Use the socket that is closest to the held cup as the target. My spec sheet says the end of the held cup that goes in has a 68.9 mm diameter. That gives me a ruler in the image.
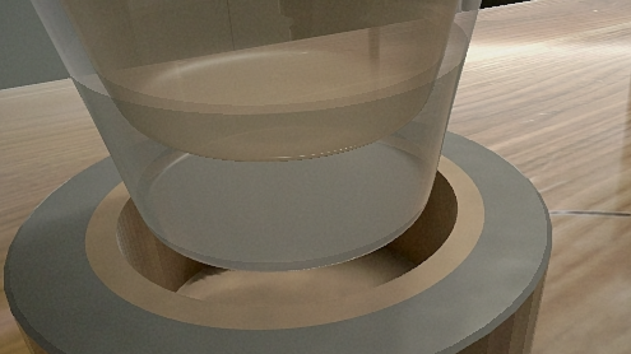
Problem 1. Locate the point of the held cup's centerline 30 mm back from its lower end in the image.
[276, 44]
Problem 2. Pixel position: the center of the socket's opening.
[292, 199]
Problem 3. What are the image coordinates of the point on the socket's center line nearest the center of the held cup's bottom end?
[291, 185]
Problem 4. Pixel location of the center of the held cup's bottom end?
[290, 186]
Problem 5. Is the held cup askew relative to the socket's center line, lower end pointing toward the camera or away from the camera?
Away
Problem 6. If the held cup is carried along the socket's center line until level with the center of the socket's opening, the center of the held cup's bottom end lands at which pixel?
[291, 199]
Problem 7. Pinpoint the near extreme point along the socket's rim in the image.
[303, 304]
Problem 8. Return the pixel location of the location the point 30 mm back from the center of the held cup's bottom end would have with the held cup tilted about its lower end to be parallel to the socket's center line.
[275, 41]
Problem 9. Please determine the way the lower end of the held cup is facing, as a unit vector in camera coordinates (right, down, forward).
[-0.01, 0.81, 0.58]
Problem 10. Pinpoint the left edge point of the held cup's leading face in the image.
[144, 198]
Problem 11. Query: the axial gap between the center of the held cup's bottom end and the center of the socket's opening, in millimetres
3 mm
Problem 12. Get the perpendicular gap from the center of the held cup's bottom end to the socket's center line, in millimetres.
0 mm
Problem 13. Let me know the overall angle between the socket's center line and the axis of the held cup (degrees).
3 degrees
